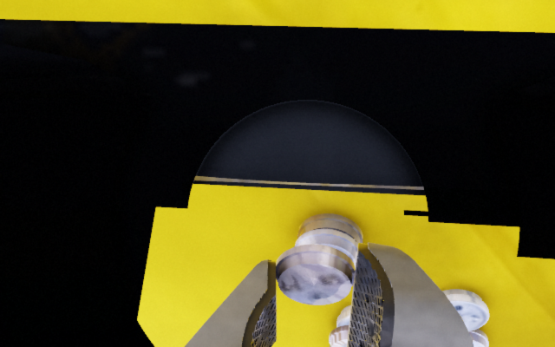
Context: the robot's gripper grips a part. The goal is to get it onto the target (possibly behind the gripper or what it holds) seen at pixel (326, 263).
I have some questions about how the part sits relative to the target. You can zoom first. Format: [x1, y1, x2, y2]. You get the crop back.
[230, 100, 450, 320]
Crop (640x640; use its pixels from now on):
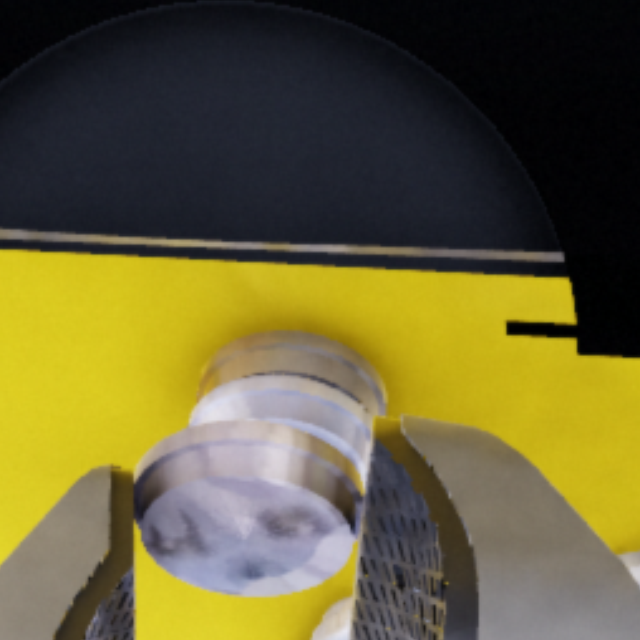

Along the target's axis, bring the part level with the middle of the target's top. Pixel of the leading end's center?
(260, 372)

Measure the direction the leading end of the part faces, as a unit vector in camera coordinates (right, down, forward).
[0.10, -0.67, 0.73]

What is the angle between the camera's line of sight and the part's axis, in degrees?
54 degrees

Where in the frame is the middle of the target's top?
(279, 475)

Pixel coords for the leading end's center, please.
(247, 489)

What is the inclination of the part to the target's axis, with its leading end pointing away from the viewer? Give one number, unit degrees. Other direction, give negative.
-1

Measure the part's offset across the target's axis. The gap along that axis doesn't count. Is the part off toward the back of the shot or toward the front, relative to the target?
Toward the front

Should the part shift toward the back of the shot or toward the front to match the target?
Toward the back

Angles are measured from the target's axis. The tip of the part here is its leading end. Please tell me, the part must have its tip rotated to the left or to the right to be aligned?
To the right.

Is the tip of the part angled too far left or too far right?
Too far left

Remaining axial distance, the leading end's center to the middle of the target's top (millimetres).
17.6 mm

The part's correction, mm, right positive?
3.7 mm

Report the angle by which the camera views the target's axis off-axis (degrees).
53 degrees

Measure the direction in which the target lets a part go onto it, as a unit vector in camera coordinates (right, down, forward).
[0.15, -0.66, 0.74]
